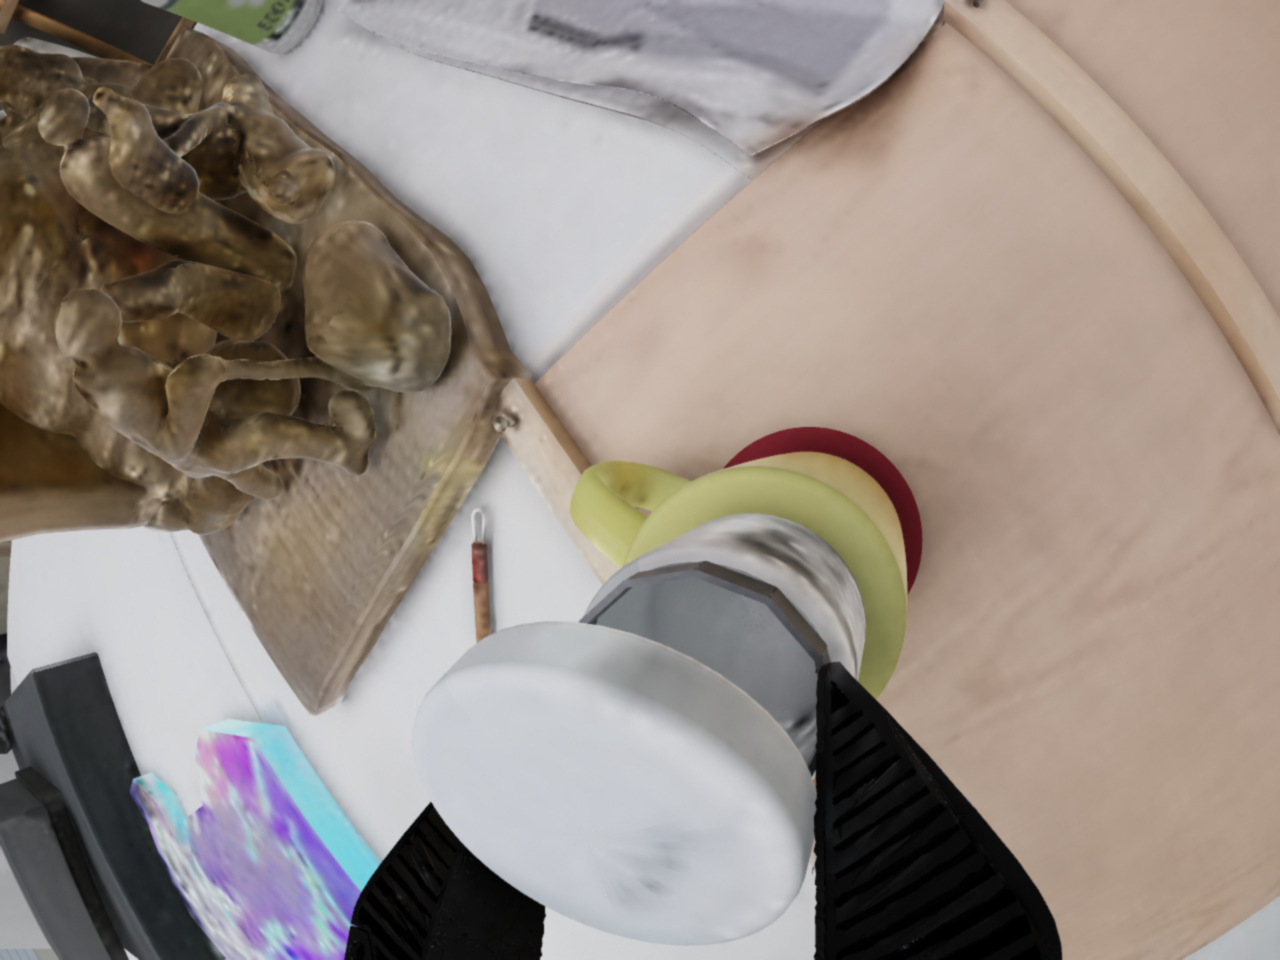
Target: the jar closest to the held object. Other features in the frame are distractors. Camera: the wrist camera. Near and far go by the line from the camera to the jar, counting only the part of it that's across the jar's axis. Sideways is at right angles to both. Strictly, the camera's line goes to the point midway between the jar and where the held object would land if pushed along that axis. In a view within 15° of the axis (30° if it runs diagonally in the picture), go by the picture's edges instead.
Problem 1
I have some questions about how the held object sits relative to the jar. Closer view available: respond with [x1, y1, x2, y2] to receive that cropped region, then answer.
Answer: [420, 370, 1010, 960]
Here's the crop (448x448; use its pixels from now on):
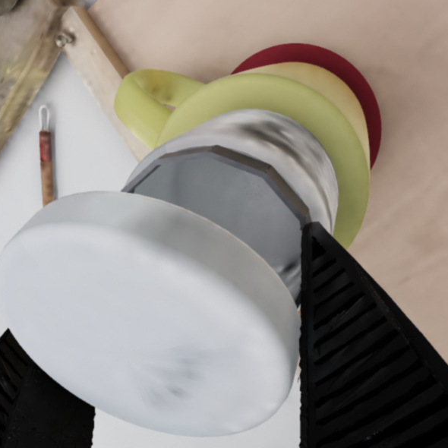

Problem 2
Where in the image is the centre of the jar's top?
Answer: (204, 257)

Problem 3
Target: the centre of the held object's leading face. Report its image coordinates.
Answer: (149, 316)

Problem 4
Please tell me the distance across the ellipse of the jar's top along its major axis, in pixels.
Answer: 213 px

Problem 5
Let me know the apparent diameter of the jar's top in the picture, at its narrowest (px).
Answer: 184 px

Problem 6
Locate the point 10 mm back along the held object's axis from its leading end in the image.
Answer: (128, 353)

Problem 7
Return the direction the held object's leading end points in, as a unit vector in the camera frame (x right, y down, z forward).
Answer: [0.35, -0.36, 0.86]

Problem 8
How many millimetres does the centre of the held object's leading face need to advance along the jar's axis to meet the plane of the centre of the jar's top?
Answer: 27.3 mm

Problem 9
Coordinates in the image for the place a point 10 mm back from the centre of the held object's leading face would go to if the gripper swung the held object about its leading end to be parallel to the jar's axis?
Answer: (126, 342)

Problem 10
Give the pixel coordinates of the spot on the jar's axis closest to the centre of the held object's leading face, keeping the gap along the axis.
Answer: (159, 313)

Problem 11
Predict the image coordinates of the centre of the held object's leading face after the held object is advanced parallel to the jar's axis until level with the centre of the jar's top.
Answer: (195, 260)

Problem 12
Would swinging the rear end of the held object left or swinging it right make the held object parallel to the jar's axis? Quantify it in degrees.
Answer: Left, 9.2°

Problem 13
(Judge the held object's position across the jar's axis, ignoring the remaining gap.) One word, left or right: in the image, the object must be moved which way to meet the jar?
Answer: right

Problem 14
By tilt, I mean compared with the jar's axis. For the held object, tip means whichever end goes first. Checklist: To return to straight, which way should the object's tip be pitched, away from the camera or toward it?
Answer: The tip should be pitched 13.1° away from the camera.

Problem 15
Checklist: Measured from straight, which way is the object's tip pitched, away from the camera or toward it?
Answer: The tip is pitched 13.1° toward the camera.

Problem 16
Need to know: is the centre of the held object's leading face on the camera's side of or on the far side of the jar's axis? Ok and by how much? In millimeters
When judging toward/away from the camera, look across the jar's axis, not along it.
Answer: Far side, 2.1 mm

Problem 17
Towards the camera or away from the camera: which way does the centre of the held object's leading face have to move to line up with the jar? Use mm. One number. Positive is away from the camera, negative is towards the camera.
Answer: -2.1
